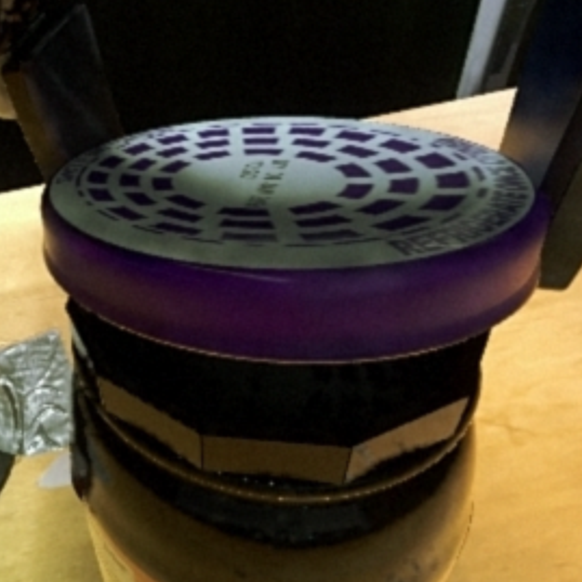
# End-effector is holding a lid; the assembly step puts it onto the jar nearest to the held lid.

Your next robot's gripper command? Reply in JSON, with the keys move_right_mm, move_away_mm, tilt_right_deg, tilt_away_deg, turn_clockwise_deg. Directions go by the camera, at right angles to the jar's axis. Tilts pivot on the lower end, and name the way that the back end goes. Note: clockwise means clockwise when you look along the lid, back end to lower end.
{"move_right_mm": 0.3, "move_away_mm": -4.4, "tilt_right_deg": -1, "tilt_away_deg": -8, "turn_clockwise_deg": 0}
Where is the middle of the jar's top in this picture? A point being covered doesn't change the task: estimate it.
(252, 275)
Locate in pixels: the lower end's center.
(252, 225)
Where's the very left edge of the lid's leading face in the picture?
(56, 219)
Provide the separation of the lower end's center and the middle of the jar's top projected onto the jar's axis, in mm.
6.7
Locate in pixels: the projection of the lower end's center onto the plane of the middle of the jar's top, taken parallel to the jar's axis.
(251, 258)
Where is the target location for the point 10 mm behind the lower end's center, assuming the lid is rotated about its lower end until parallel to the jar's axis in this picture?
(254, 167)
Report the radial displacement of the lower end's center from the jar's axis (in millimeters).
4.4
